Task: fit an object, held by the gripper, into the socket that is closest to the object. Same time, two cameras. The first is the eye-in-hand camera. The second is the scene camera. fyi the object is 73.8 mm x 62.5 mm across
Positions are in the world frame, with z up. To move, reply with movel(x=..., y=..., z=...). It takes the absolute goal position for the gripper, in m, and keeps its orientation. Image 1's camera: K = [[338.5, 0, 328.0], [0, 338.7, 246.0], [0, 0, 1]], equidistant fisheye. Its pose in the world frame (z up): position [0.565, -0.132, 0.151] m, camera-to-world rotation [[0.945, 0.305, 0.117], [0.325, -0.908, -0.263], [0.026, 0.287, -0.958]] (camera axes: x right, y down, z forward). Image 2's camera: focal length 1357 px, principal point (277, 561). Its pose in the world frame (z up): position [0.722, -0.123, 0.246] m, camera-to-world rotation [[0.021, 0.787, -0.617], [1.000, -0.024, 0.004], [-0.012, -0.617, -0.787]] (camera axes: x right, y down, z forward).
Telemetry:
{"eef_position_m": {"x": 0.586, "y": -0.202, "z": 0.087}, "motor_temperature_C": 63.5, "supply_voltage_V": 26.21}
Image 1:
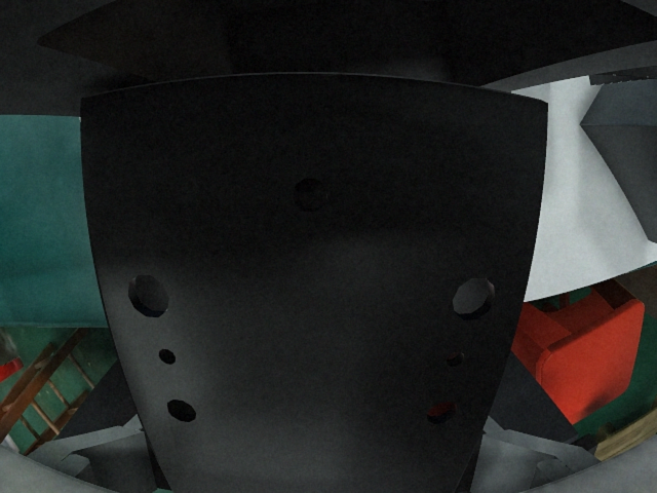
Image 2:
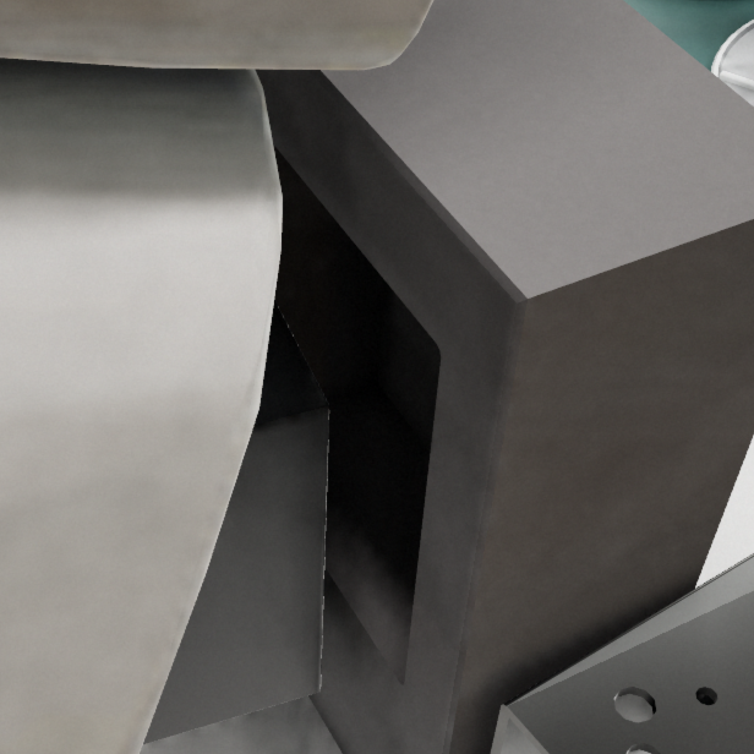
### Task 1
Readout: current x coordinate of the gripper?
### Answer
0.586
